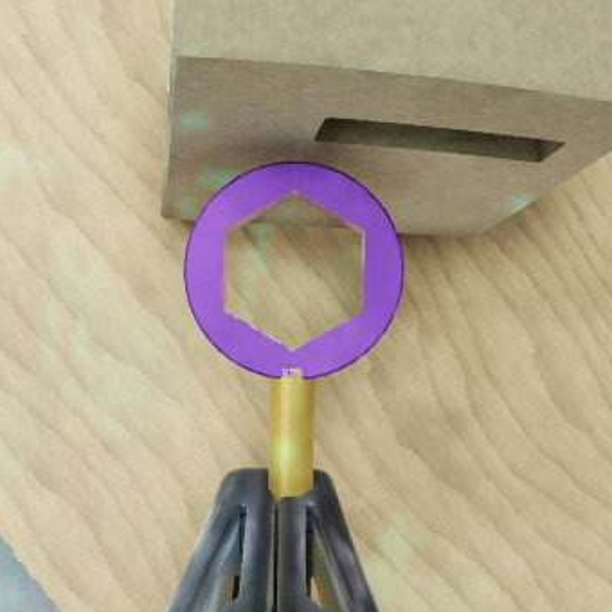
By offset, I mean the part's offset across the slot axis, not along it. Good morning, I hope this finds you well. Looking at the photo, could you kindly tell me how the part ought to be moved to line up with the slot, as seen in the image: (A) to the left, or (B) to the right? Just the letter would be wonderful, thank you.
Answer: B
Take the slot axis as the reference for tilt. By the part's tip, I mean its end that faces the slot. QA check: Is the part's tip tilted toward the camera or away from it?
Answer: The tip is tilted 6.5° toward the camera.
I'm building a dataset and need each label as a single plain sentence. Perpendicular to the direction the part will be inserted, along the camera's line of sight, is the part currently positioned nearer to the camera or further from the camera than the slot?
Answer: It is positioned further from the camera.
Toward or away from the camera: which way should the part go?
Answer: Toward the camera
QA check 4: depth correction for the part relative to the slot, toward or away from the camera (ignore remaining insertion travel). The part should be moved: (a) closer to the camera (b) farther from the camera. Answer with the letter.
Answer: a
